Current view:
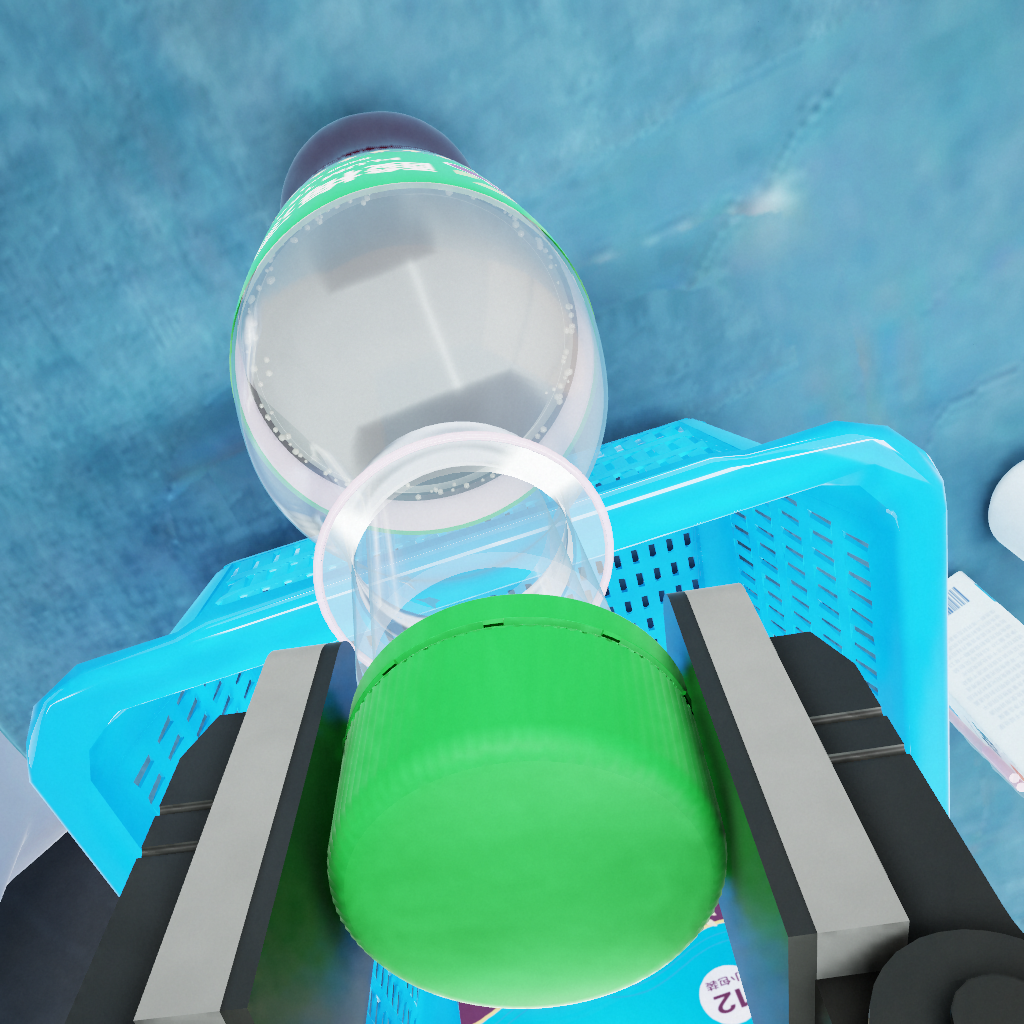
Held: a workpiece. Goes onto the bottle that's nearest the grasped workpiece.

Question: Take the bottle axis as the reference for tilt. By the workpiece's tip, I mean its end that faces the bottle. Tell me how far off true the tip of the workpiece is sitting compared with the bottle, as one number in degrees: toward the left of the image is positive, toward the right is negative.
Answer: -8°
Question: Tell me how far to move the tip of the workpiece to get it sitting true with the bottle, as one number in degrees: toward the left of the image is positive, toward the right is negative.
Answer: 8°
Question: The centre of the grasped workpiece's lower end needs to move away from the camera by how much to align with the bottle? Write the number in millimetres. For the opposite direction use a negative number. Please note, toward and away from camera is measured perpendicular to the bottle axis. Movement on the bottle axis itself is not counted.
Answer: -3.3
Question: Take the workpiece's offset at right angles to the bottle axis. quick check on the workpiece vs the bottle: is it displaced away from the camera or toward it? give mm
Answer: away from the camera, 3.3 mm
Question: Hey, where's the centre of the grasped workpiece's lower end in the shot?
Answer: (521, 734)
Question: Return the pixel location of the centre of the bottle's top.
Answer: (490, 665)
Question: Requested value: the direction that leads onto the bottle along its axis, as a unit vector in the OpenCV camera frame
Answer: [-0.17, -0.47, 0.86]
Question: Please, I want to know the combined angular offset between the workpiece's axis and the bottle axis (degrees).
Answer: 8
